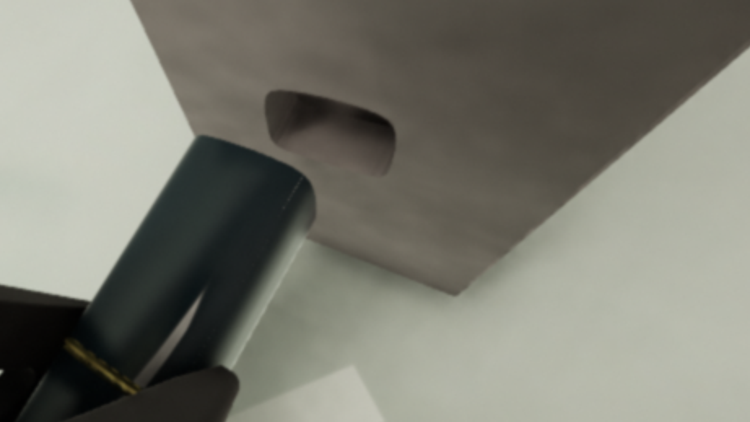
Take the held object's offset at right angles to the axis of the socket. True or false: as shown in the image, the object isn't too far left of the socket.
False
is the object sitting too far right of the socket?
no
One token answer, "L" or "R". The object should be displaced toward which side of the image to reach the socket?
R
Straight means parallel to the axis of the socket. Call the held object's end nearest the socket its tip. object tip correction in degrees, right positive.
-2.4
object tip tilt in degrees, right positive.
2.4
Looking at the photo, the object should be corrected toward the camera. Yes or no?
No
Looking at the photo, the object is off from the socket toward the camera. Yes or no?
Yes
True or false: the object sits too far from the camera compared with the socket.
False
